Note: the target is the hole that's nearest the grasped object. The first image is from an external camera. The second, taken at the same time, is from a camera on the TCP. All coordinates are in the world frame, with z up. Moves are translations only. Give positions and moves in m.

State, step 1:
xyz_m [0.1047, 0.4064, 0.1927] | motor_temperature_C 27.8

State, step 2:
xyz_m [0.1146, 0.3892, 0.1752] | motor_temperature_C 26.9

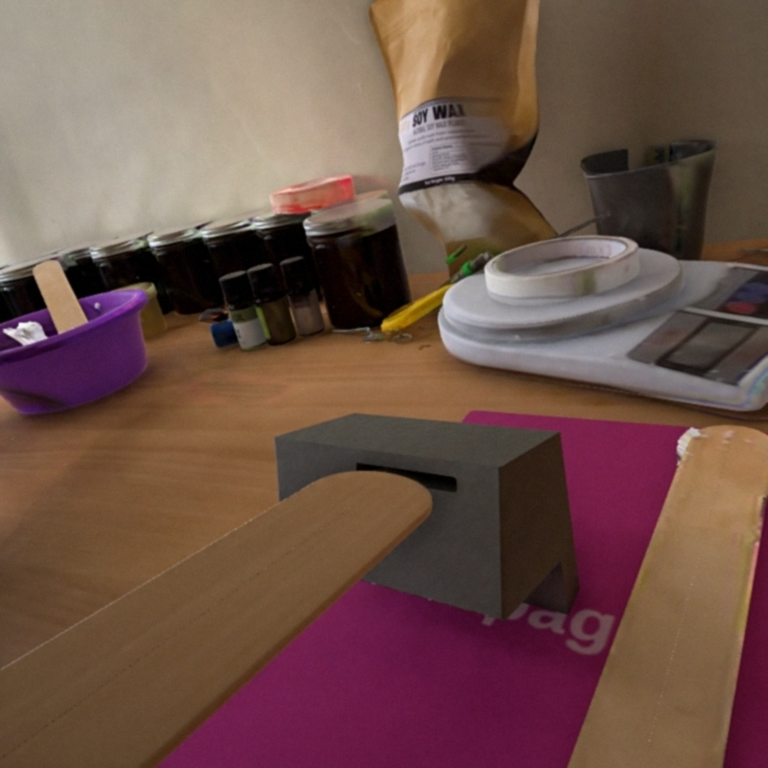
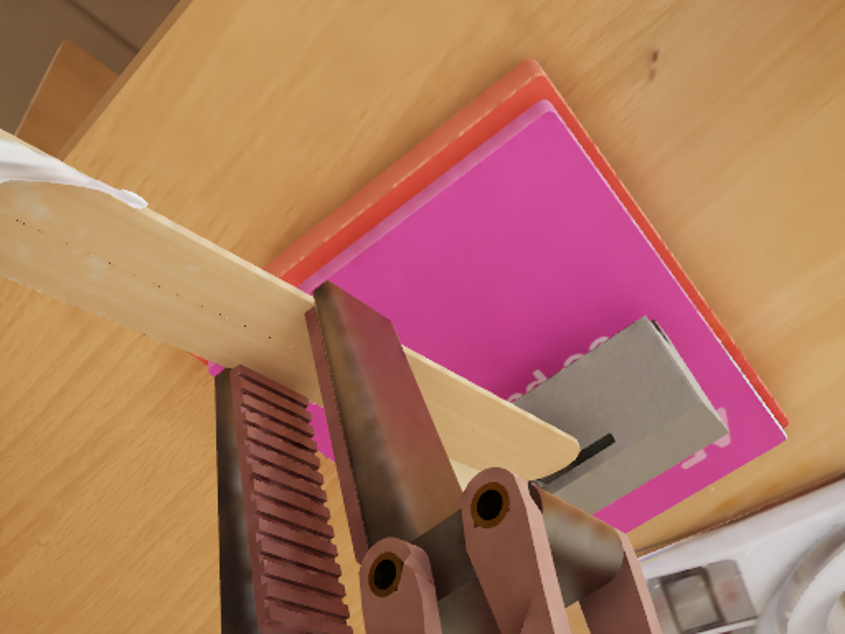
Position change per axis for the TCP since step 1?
[0.0099, -0.0172, -0.0175]
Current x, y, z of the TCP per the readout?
[0.1146, 0.3892, 0.1752]
